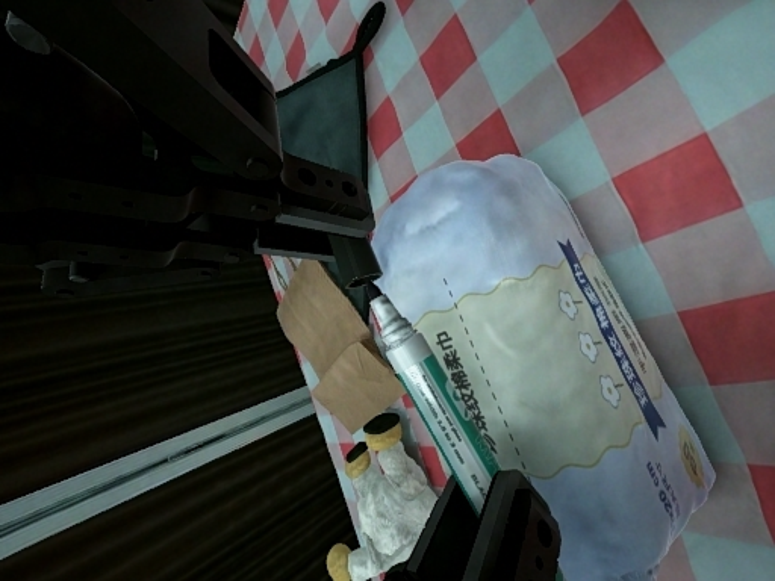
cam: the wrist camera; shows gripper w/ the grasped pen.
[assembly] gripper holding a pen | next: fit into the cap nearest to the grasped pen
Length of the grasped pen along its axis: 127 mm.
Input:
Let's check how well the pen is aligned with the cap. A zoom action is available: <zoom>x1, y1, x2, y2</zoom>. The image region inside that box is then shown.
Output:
<zoom>290, 250, 450, 410</zoom>
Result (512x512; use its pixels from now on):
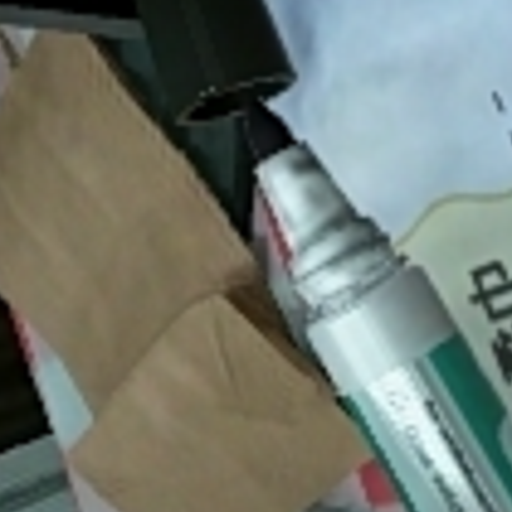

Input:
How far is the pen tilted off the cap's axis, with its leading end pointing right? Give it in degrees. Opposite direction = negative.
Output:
-9.1

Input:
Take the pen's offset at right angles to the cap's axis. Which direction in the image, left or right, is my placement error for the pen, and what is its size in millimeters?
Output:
Right, 1.4 mm

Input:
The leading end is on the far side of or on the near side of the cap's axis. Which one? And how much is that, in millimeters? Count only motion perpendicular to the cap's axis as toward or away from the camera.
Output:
Can't tell exactly from this view: probably between 8.0 mm to the near side and 4.0 mm to the far side. I'd look again from closer, or from another side.
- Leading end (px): (249, 102)
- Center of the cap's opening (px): (236, 100)
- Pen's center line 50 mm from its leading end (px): (465, 473)
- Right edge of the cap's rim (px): (285, 82)
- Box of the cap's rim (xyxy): [188, 79, 284, 120]
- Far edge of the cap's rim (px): (240, 110)
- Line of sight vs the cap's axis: 77.5°
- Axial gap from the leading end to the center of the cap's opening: 1.5 mm
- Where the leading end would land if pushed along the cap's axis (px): (245, 91)
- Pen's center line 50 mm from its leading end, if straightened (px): (403, 505)
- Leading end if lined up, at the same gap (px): (240, 111)
